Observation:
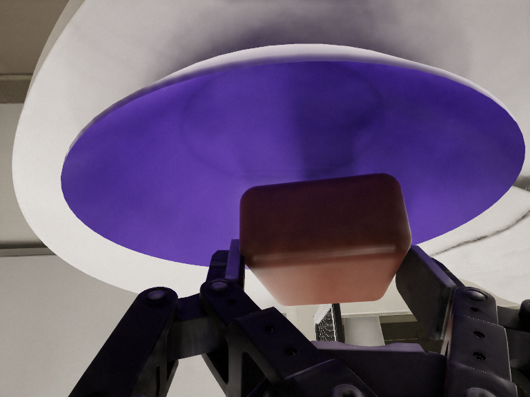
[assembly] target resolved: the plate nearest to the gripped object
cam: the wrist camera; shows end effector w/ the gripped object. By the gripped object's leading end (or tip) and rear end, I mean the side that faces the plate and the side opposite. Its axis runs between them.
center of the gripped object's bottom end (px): [321, 219]
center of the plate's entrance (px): [287, 213]
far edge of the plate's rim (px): [298, 265]
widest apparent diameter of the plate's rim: 453 px
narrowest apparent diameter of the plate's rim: 201 px
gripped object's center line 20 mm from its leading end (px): [324, 257]
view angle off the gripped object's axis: 68°
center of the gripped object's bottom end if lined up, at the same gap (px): [287, 215]
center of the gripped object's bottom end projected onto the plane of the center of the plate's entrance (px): [320, 218]

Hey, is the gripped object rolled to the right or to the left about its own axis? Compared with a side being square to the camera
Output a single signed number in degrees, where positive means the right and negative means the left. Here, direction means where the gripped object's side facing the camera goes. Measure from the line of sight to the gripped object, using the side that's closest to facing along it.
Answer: 0

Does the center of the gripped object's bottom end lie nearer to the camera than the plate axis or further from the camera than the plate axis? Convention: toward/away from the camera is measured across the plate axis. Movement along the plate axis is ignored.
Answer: further

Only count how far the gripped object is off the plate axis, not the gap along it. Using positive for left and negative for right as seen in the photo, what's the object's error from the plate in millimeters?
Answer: -16 mm

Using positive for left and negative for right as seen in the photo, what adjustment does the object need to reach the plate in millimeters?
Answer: +16 mm

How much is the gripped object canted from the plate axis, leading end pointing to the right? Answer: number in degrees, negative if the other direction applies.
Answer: 1
